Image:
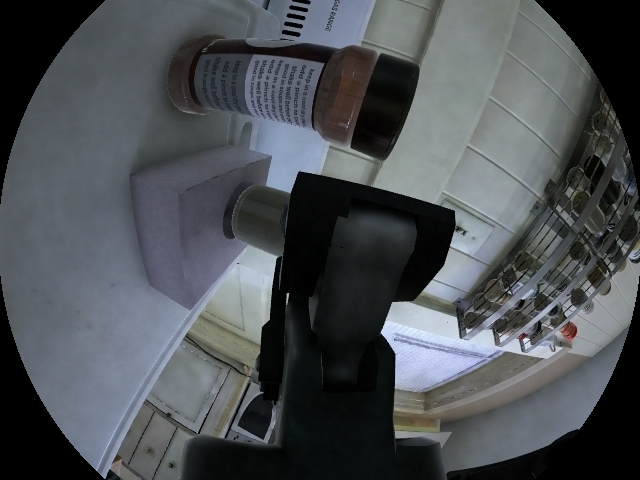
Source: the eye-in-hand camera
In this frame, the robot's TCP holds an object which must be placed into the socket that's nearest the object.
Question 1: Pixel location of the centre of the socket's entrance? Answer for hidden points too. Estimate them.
(240, 209)
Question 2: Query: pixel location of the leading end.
(247, 212)
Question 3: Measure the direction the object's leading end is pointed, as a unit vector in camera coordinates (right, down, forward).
[-0.93, -0.33, 0.17]
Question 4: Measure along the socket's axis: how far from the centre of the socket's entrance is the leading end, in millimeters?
3.6 mm
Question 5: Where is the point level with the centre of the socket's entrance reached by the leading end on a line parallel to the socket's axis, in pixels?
(243, 210)
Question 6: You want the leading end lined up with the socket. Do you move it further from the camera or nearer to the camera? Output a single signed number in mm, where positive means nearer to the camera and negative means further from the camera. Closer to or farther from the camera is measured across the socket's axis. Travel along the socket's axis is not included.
5.5
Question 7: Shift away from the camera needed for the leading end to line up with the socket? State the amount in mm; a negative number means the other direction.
-5.5
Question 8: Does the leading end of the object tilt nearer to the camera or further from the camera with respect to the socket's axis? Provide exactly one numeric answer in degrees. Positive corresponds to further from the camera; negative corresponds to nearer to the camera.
8
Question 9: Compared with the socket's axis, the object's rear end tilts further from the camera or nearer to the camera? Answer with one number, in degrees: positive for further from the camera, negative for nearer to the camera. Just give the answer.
-8
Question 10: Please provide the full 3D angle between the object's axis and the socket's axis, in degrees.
8
